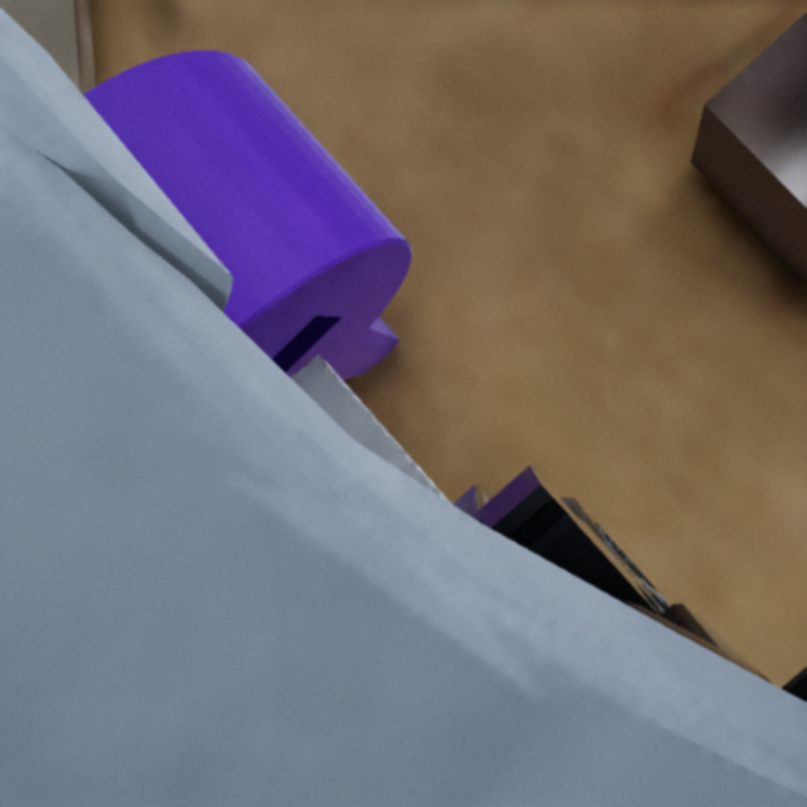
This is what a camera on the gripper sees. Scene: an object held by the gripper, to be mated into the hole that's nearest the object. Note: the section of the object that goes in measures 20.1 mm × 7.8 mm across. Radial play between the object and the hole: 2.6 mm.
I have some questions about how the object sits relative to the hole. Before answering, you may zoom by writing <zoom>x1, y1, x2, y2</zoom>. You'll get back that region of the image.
<zoom>80, 220, 410, 550</zoom>
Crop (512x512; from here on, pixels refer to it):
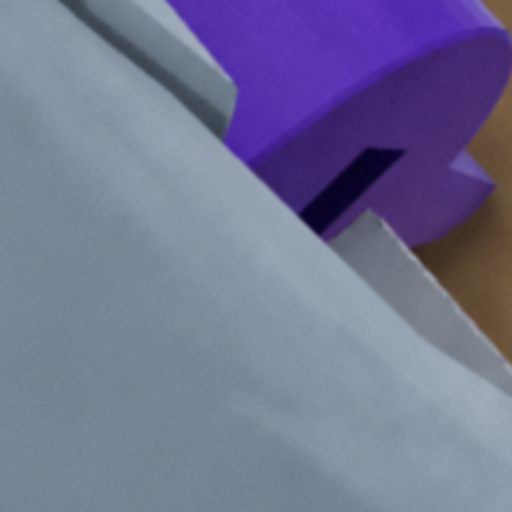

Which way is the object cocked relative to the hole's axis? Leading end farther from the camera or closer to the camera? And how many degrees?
4° farther

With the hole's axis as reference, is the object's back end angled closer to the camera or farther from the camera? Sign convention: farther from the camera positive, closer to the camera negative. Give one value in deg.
-4

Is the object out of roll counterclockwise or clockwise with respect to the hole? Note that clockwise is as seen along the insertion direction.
clockwise

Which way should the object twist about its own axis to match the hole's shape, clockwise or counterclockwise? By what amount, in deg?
13° counterclockwise

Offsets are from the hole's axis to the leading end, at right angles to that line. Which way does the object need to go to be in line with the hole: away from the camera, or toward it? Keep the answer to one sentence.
It needs to go away from the camera.

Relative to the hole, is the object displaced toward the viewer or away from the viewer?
Toward the viewer

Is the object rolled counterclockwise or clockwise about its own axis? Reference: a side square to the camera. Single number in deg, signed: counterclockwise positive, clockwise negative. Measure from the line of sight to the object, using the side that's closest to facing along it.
+7
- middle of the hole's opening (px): (307, 227)
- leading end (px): (302, 272)
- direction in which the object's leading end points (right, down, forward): [-0.65, -0.74, 0.18]
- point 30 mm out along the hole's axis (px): (485, 437)
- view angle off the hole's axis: 76°
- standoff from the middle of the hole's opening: 4 mm
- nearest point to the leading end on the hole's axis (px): (330, 255)
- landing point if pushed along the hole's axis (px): (278, 243)
